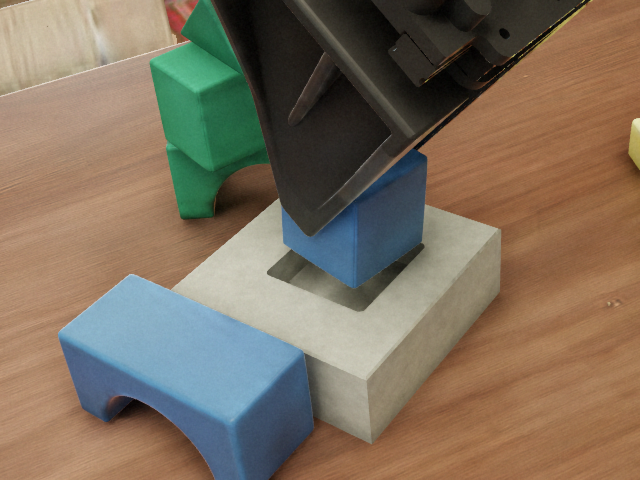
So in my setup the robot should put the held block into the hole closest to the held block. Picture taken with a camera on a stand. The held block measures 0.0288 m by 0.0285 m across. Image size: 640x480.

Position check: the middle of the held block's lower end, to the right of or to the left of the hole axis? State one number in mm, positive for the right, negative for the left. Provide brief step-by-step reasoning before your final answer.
Leading end at [352, 242], hole at [346, 259]
Gap along the axis ≈ 3.0 mm
Pushed straight in, it lands at [353, 251]
Its miss has a component of 7.7 px to the right
Scale that way ≈ 3.56 px/mm
Offset = 7.7 / 3.56 = 2.2 mm
Final answer: +2.2
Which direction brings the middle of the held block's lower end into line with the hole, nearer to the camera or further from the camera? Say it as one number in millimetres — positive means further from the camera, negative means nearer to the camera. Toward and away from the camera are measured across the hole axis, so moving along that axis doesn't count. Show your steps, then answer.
Leading end at [352, 242], hole at [346, 259]
Gap along the axis ≈ 3.0 mm
Pushed straight in, it lands at [353, 251]
Its miss has a component of 7.2 px further from the camera
Scale that way ≈ 2.23 px/mm
Offset = 7.2 / 2.23 = 3.2 mm
Final answer: -3.2
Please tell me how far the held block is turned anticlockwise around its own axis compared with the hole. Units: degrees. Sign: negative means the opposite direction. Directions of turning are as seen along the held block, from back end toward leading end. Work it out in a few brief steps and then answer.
Across its leading end, its midline runs from [316, 220] to [390, 266]
Matched to the hole, that would run from [311, 224] to [395, 262]
So it's rolled about 9° clockwise
Final answer: -9
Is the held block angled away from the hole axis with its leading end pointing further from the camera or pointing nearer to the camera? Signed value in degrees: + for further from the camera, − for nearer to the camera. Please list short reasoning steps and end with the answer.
If it were straight, the held block would be seen about 52° from end-on
It's seen about 50° from end-on
Its back end leans 52 - 50 = 2° nearer to the camera, so its leading end points further from the camera
Final answer: +2
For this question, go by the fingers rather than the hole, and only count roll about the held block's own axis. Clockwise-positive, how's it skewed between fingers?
+6°
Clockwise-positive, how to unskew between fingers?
-6°
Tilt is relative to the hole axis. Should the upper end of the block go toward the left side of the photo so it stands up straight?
Yes
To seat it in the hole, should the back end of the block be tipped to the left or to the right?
left
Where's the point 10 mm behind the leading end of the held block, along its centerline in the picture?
[352, 215]
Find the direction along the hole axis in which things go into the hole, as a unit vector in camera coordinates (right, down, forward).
[0.09, 0.79, 0.61]
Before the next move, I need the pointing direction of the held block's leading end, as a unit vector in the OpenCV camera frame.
[0.01, 0.77, 0.64]
